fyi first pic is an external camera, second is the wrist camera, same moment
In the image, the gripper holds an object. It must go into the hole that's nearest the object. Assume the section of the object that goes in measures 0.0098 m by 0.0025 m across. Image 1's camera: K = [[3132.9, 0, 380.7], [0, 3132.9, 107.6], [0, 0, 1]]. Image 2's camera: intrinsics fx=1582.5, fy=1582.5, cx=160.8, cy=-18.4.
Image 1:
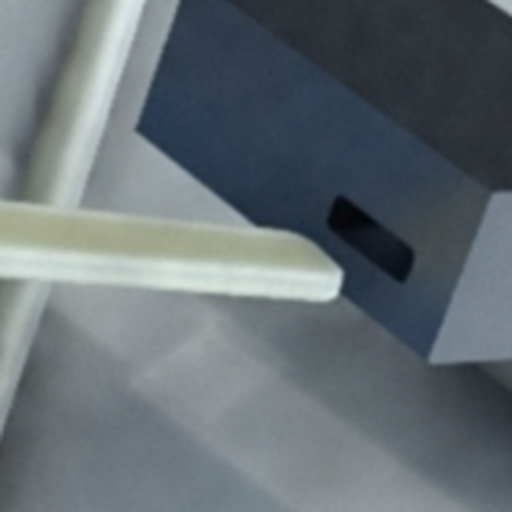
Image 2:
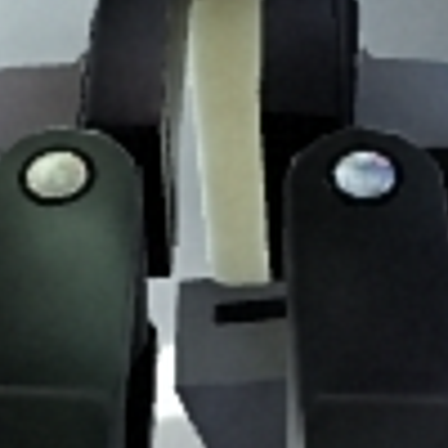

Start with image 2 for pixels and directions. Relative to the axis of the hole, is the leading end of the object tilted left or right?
Left

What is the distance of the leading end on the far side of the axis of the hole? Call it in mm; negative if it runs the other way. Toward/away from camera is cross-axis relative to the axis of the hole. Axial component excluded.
+2.4

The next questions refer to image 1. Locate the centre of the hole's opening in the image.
[370, 238]

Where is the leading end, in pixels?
[325, 267]

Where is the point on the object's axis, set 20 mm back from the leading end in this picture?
[116, 248]

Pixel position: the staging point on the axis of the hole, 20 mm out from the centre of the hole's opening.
[191, 242]

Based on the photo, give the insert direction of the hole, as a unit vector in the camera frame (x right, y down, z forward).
[0.70, 0.01, 0.71]

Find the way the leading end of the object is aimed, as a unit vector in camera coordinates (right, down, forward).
[0.82, 0.10, 0.56]

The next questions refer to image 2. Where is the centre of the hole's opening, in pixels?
[252, 311]

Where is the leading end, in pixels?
[244, 278]

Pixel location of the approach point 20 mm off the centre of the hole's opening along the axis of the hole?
[216, 230]

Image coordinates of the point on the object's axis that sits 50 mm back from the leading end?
[236, 36]

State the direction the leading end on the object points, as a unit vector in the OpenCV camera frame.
[0.06, 0.67, 0.74]

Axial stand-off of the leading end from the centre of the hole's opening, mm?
4.1 mm

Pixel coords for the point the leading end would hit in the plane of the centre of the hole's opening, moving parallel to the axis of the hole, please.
[251, 293]

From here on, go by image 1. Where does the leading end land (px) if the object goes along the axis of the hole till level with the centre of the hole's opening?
[360, 266]

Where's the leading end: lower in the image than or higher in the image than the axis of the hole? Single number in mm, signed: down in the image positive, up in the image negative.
+2.3

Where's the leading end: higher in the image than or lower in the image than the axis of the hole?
Lower
